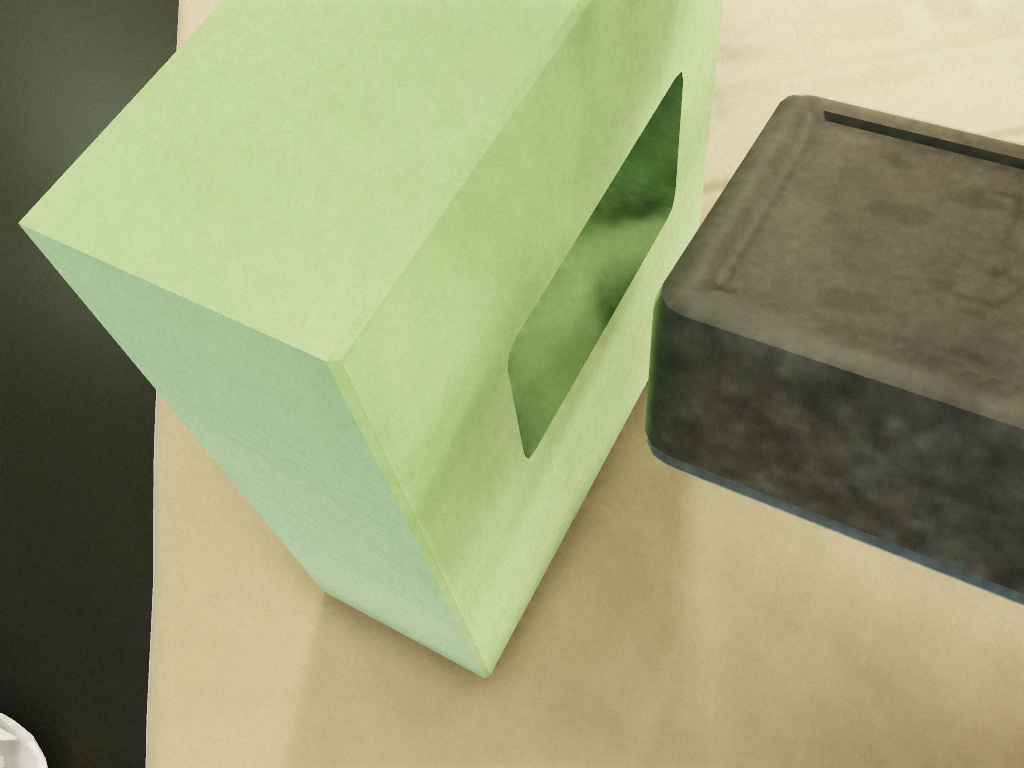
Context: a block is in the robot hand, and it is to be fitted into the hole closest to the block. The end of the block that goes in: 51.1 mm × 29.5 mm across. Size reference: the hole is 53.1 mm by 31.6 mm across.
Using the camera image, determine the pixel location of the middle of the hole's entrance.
[603, 268]

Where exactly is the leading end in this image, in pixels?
[710, 264]

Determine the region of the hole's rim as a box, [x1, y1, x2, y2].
[504, 62, 684, 466]

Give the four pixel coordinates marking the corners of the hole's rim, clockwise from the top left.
[684, 62], [674, 206], [526, 466], [504, 355]

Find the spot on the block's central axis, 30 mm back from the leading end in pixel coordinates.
[931, 332]

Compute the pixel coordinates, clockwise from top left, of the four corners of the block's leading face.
[782, 87], [755, 242], [634, 448], [645, 295]

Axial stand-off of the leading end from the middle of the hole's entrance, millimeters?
14.2 mm

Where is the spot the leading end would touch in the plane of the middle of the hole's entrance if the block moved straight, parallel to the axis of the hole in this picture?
[617, 230]

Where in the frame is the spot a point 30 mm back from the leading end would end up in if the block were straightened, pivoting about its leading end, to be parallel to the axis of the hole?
[927, 342]

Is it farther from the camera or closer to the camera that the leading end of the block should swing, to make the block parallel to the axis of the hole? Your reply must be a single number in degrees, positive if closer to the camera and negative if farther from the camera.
2.4

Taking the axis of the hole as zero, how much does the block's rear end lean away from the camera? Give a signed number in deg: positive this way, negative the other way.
-2.4

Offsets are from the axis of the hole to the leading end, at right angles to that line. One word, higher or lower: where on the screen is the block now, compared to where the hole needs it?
higher

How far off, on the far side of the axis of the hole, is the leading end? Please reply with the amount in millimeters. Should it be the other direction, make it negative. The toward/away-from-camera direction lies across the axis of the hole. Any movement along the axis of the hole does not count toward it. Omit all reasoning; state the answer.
-0.5

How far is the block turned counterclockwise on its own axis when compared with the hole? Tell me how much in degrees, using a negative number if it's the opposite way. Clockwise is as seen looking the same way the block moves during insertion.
-12.1

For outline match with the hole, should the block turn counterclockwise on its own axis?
Yes
